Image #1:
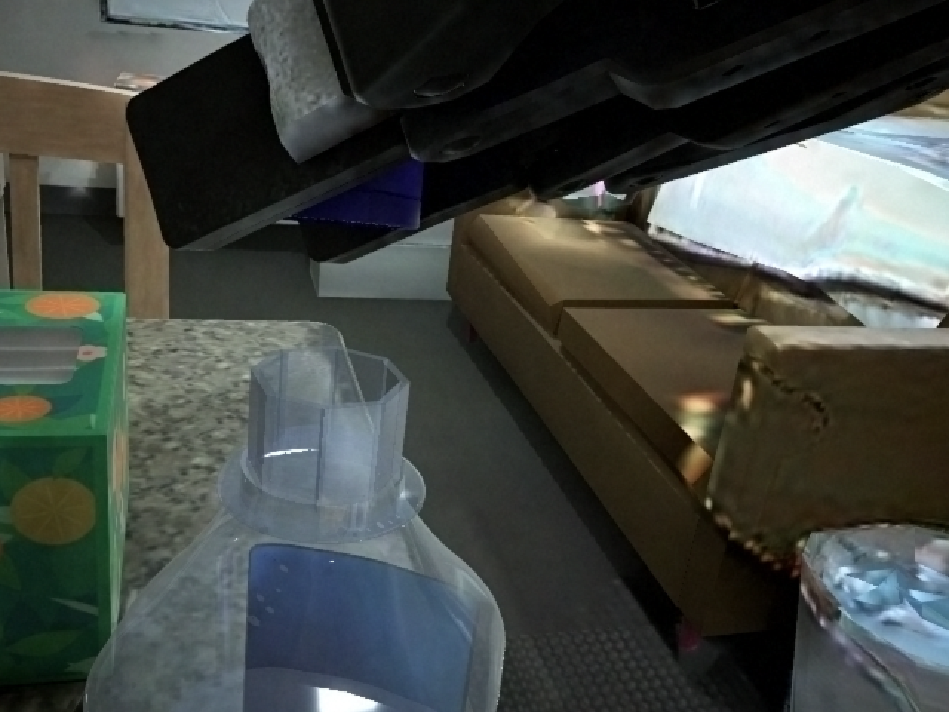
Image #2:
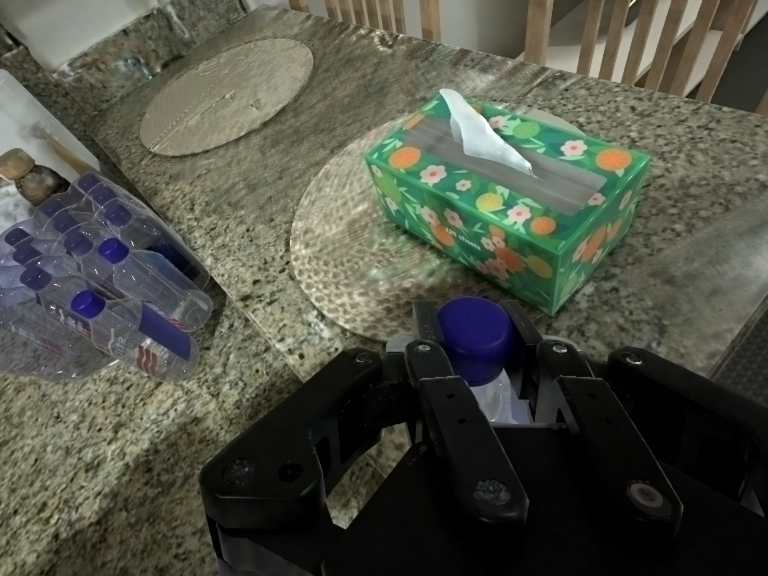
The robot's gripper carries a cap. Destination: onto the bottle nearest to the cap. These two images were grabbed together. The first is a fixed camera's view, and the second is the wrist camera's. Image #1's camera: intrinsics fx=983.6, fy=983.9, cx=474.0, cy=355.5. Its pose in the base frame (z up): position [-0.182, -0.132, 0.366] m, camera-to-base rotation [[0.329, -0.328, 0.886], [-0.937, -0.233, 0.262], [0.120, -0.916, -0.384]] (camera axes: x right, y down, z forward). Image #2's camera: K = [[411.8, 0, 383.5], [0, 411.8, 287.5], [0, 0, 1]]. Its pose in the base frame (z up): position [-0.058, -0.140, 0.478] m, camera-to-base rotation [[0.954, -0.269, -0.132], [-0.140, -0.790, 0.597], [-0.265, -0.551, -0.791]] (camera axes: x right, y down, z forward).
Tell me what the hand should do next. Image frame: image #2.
Tilt the cap's upper end 15.2° left and 7.8° towards the camera, pivoting on its leading end. Move the cap 2 mm left and 5 mm towards the camera. Then guide it straight on.

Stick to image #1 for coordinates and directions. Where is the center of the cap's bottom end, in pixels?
[318, 220]

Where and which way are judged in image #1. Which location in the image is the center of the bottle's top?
[331, 375]

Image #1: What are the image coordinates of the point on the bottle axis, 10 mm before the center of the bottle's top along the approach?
[335, 313]

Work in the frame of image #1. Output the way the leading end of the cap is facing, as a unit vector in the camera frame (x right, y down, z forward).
[-0.09, 0.99, 0.10]

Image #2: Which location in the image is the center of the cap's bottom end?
[466, 354]

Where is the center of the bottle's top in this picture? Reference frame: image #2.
[470, 387]

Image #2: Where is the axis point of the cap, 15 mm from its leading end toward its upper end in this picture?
[472, 331]

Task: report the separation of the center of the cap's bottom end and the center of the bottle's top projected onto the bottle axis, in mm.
23

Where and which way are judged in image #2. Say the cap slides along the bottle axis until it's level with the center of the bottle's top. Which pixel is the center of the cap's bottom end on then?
[472, 376]

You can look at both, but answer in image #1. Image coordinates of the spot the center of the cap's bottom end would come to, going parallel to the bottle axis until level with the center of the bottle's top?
[309, 363]
